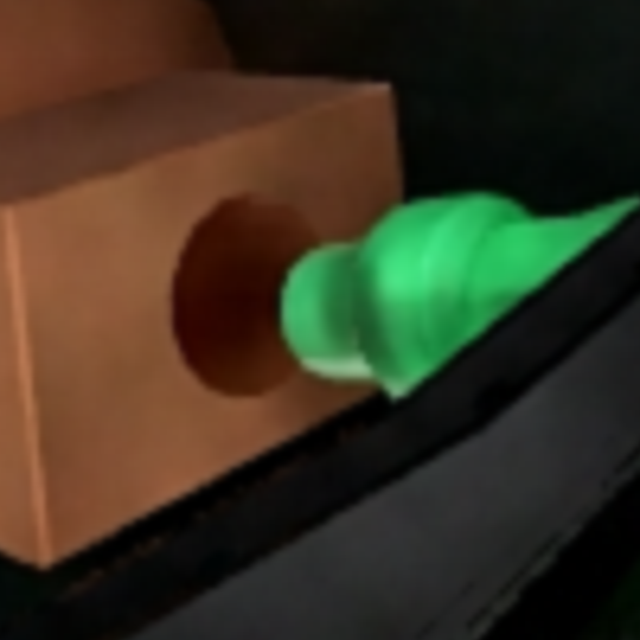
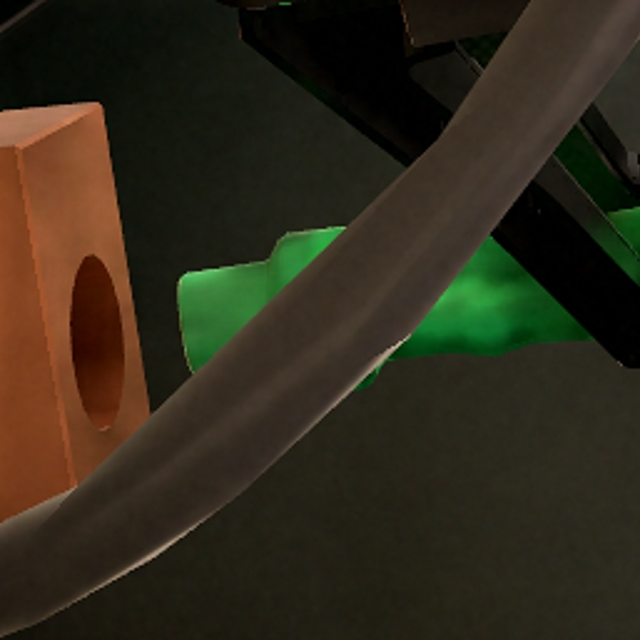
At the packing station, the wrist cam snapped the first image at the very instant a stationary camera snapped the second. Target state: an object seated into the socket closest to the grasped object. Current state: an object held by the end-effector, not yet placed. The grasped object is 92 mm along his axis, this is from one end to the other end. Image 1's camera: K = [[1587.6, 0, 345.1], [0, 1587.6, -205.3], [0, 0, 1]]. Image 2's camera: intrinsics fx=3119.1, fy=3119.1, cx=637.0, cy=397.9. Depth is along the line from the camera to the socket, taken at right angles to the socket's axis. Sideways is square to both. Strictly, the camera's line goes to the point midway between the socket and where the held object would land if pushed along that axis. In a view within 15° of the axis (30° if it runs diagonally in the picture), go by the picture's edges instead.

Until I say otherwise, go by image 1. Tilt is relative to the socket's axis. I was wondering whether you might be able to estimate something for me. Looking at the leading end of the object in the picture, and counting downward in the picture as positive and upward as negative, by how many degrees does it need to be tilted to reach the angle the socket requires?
-9°

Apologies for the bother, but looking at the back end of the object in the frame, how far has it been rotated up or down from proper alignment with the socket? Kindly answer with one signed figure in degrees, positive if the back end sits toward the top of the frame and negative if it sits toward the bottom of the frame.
+9°

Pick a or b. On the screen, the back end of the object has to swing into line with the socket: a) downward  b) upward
a

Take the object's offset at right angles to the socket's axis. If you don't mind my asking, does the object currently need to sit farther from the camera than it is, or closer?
farther

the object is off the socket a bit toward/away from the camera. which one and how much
toward, 0.9 mm

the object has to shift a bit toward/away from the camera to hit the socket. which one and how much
away, 0.9 mm

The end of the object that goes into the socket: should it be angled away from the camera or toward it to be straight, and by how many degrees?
Toward the camera, 5°
